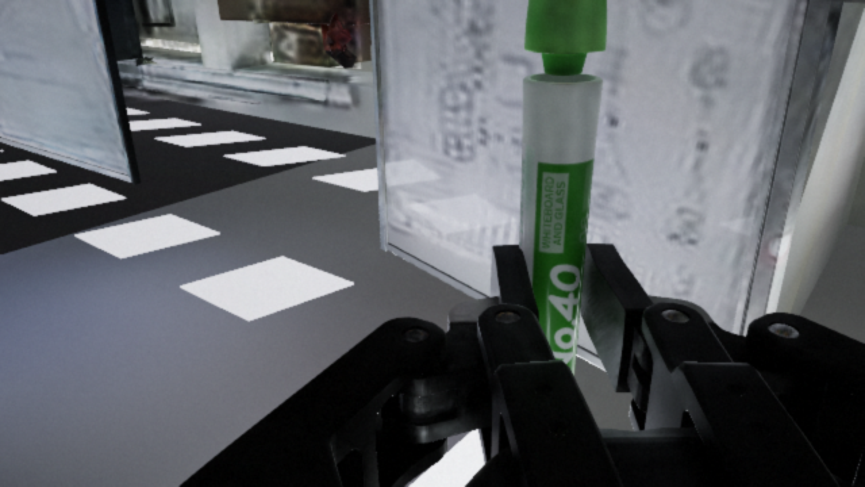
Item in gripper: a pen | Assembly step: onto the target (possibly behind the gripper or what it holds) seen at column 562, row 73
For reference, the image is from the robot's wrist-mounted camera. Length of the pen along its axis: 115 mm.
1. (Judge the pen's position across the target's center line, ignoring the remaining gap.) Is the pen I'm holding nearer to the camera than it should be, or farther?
It's nearer than it should be.
